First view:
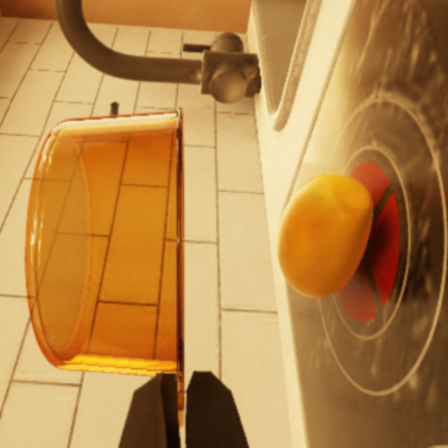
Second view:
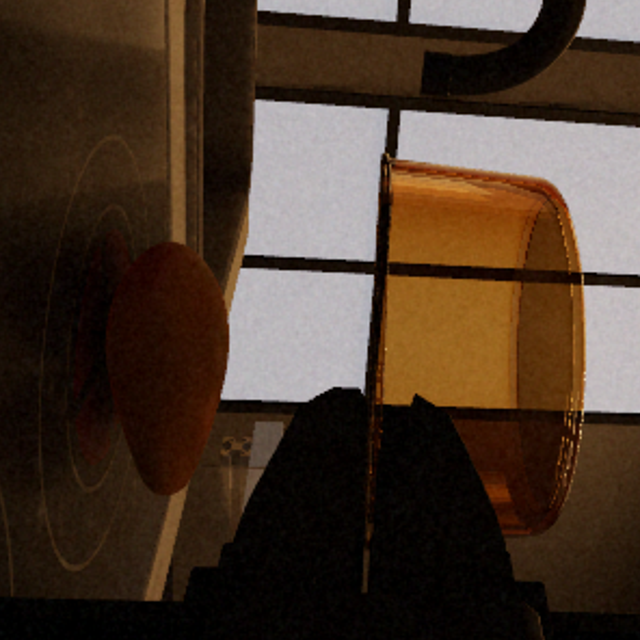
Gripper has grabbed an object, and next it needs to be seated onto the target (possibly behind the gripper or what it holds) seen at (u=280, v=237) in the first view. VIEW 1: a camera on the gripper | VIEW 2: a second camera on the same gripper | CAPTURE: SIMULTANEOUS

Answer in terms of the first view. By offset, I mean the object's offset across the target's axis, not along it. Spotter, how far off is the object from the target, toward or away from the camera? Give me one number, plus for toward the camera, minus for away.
-2.0 mm
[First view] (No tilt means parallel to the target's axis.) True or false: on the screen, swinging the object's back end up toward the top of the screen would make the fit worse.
False
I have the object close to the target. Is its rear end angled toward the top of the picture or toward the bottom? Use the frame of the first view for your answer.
Bottom
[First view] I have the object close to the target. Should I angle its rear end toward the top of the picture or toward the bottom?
Top
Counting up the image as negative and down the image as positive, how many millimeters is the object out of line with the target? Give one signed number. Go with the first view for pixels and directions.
+2.9 mm
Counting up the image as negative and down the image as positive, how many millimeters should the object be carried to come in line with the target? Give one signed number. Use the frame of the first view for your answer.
-2.9 mm
